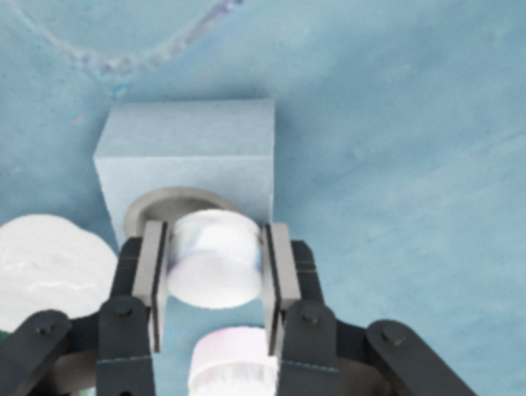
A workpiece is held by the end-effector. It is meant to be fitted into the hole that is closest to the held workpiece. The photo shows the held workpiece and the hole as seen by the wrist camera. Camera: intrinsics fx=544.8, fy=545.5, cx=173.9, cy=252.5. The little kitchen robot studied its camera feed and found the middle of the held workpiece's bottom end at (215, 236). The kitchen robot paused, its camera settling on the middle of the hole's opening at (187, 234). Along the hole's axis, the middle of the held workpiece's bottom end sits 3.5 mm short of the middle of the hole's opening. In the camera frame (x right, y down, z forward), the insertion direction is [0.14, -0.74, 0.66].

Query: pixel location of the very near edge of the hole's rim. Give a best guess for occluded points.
(191, 195)

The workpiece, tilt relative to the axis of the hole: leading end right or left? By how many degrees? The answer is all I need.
left, 4.3°

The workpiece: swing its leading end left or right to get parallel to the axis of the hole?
right

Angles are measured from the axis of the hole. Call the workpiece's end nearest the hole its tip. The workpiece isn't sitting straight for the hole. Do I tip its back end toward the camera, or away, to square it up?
Toward

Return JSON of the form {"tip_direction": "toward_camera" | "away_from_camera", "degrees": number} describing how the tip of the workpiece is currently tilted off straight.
{"tip_direction": "toward_camera", "degrees": 4.4}

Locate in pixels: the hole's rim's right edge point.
(239, 242)

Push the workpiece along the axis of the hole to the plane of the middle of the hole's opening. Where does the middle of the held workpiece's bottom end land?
(216, 229)

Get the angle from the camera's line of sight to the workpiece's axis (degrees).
51.3°

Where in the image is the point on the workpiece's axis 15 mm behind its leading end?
(214, 274)

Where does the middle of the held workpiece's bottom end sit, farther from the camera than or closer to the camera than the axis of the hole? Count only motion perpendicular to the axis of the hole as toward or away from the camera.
closer

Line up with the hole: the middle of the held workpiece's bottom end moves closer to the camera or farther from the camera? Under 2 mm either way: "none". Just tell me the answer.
farther

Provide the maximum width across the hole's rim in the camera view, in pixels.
105 px

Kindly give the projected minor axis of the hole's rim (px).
71 px

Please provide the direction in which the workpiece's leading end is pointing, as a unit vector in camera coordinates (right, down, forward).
[0.07, -0.80, 0.60]

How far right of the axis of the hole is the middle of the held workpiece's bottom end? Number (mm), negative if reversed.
9

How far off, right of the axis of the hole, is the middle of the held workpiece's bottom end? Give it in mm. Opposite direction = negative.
9
